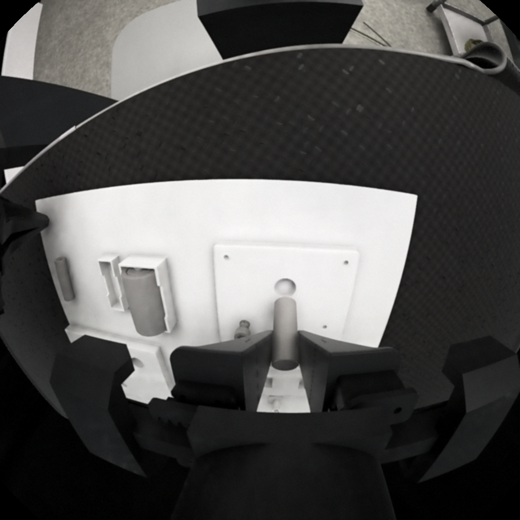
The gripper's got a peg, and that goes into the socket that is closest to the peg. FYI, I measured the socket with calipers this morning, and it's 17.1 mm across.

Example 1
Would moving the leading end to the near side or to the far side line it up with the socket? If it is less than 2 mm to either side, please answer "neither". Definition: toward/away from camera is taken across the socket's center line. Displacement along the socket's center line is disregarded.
Near side
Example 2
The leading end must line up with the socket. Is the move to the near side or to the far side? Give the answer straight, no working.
Near side
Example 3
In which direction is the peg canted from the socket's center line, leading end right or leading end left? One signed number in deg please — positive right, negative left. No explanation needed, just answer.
1
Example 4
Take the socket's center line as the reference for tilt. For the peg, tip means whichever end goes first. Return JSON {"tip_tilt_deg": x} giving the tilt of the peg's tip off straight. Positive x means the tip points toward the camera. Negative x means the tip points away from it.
{"tip_tilt_deg": 16}
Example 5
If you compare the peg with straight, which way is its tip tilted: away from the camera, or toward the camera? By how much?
Toward the camera, 16 degrees
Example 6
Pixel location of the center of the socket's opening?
(285, 288)
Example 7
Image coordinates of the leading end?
(285, 303)
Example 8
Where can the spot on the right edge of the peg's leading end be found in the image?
(296, 303)
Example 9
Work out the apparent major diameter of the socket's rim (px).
22 px
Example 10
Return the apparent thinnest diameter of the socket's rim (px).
19 px
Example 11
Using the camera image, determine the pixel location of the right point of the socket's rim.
(296, 287)
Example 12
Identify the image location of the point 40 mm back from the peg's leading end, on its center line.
(285, 352)
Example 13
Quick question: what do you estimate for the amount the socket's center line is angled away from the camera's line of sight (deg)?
29 deg
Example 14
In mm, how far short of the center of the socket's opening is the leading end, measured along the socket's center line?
17 mm
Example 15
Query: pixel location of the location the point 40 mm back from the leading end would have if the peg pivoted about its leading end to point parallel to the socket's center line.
(286, 340)
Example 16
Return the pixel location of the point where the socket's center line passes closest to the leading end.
(285, 299)
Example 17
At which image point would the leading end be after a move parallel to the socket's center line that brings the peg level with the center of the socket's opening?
(284, 292)
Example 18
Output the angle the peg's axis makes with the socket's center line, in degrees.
16 deg
